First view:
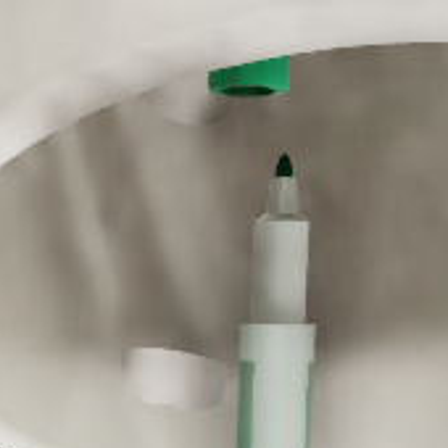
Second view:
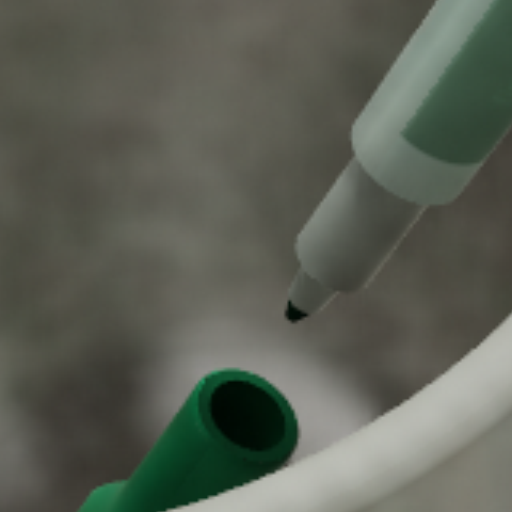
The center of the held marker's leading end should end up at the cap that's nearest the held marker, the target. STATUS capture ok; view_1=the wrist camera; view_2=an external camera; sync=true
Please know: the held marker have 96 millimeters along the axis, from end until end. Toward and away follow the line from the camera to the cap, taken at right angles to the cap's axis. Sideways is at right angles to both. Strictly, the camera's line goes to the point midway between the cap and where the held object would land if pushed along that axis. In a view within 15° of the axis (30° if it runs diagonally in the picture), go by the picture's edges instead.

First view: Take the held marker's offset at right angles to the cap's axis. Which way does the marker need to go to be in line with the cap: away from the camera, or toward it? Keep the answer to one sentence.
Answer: It needs to go toward the camera.
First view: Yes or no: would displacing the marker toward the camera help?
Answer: Yes
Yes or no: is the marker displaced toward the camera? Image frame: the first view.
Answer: No
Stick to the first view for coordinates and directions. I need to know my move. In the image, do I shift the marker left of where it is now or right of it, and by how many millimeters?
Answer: Left of it, 5.1 mm
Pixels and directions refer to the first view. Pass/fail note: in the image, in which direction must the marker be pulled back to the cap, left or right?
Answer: Left
